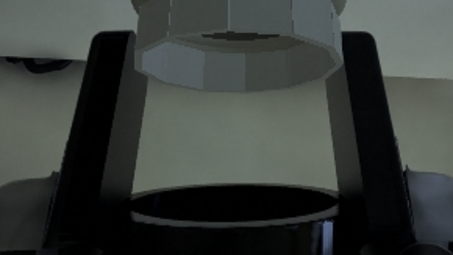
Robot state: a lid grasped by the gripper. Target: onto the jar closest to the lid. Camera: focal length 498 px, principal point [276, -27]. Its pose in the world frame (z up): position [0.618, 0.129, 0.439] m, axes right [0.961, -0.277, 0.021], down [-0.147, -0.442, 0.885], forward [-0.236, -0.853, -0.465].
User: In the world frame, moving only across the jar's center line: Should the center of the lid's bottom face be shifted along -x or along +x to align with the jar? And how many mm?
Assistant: +x, 3 mm

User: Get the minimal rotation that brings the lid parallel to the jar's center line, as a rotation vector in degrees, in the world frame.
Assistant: [-12, 4, 0]

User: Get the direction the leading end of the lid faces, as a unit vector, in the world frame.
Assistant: [0.07, 0.20, -0.98]

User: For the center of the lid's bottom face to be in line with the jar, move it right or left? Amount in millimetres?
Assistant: 0 mm

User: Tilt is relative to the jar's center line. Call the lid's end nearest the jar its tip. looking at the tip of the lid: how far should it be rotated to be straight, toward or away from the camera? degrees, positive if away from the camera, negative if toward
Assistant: +12°

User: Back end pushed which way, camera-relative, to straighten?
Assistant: Toward the camera.

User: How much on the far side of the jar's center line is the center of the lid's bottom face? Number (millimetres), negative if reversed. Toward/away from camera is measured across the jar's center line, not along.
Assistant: 9

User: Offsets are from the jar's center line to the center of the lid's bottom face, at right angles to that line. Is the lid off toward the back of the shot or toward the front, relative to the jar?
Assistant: Toward the back

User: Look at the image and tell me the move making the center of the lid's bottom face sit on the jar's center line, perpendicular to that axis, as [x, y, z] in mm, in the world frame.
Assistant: [3.4, 7.9, 0.0]
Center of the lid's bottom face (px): [234, 199]
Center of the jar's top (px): [238, 66]
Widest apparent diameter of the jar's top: 209 px
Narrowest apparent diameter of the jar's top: 64 px
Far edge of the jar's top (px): [238, 93]
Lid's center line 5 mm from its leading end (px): [234, 230]
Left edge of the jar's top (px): [133, 66]
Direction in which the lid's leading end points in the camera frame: [0.00, -0.96, 0.26]
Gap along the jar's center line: 22 mm
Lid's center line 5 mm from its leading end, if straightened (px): [234, 231]
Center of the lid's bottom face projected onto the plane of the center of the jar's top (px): [236, 79]
